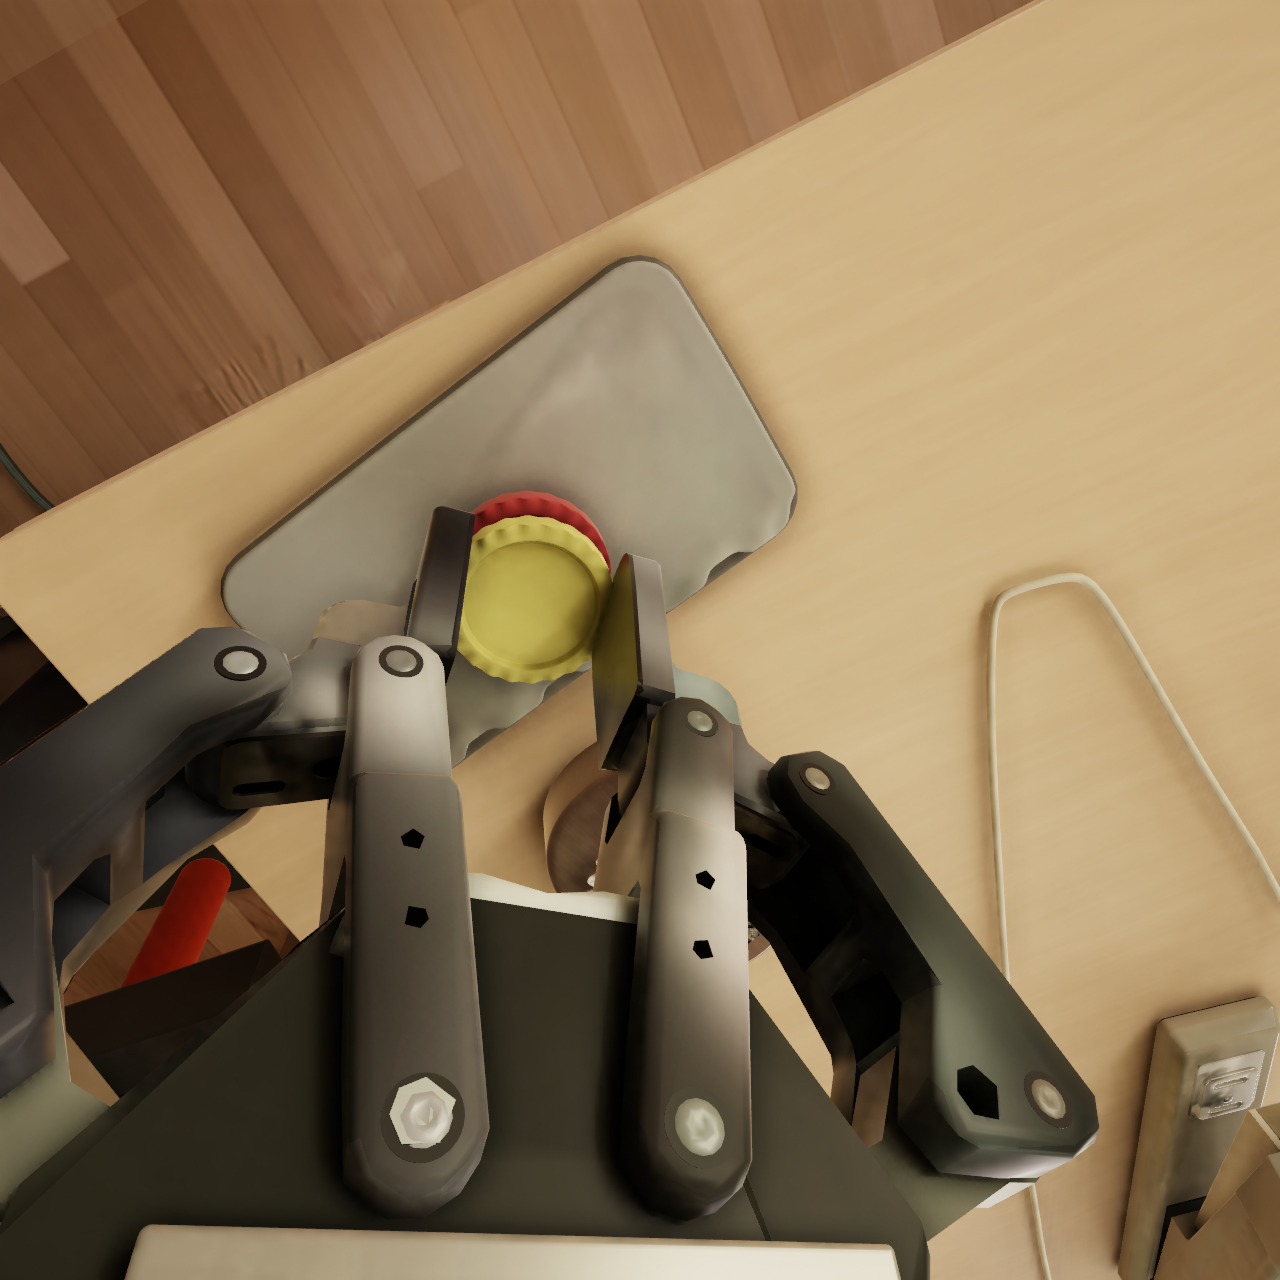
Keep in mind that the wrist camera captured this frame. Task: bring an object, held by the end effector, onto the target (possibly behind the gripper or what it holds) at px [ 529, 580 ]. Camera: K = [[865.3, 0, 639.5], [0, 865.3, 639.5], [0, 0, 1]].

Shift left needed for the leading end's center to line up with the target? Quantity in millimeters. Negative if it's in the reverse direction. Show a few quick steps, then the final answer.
Leading end at [529, 595], target at [529, 580]
Gap along the axis ≈ 1.7 mm
Pushed straight on, it lands at [528, 592]
Its miss has a component of 1.6 px left
Scale that way ≈ 5.26 px/mm
Offset = 1.6 / 5.26 = 0.3 mm
=> -0.3

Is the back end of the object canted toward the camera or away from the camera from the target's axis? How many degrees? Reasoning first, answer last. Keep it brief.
If it were straight, the object would be seen about 21° from end-on
It's seen about 22° from end-on
Its back end leans 22 - 21 = 1° away from the camera, so its leading end points toward the camera
=> Away, 1°

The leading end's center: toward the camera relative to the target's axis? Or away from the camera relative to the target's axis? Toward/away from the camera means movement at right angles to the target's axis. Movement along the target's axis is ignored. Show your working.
Leading end at [529, 595], target at [529, 580]
Gap along the axis ≈ 1.7 mm
Pushed straight on, it lands at [528, 592]
Its miss has a component of 12.0 px away from the camera
Scale that way ≈ 4.91 px/mm
Offset = 12.0 / 4.91 = 2.4 mm
=> Away
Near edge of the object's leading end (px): [520, 514]
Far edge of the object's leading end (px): [536, 669]
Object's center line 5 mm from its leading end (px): [530, 605]
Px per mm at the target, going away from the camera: 4.9
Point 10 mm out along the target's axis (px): [531, 599]
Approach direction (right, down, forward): [-0.15, -0.40, 0.90]
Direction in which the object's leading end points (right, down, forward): [-0.17, -0.42, 0.89]
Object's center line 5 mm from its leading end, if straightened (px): [530, 605]
